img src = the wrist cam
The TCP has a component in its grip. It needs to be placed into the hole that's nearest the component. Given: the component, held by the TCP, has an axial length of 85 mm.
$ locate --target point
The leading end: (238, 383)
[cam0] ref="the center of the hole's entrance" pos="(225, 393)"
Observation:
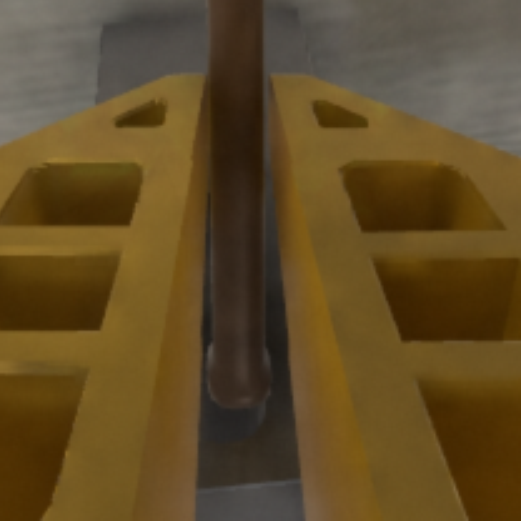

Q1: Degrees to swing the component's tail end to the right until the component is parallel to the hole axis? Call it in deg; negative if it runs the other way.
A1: -2
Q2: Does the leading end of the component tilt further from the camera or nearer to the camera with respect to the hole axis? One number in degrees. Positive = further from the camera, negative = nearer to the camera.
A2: -19
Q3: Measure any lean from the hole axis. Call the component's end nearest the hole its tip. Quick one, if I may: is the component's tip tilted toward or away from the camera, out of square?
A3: Toward
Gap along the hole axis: 1.9 mm
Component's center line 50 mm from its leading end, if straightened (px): (226, 136)
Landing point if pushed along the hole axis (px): (239, 390)
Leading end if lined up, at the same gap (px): (224, 386)
